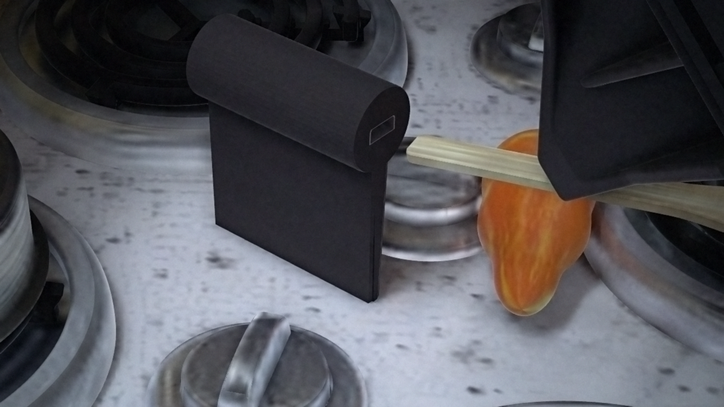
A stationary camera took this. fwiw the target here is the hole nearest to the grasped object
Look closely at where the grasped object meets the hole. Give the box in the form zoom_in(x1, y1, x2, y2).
zoom_in(320, 40, 550, 270)
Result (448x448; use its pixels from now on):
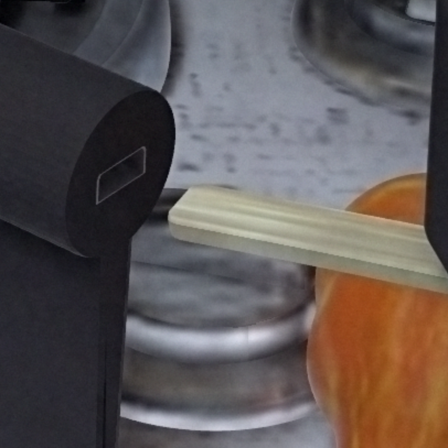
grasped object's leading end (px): (181,208)
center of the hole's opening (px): (121,174)
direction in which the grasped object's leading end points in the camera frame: [-0.82, -0.18, 0.54]
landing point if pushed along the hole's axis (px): (105,174)
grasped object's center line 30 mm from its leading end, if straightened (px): (383,299)
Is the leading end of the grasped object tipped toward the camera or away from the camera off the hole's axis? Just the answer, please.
away
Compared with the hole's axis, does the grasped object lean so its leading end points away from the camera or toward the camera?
away
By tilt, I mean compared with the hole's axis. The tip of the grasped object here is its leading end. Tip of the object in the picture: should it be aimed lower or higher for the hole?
higher
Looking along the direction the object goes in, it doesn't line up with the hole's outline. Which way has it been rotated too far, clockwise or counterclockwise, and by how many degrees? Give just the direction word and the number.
counterclockwise 10
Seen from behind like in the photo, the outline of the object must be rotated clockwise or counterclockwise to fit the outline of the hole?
clockwise
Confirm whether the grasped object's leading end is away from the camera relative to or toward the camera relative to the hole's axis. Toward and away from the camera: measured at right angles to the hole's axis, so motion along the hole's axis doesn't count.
toward
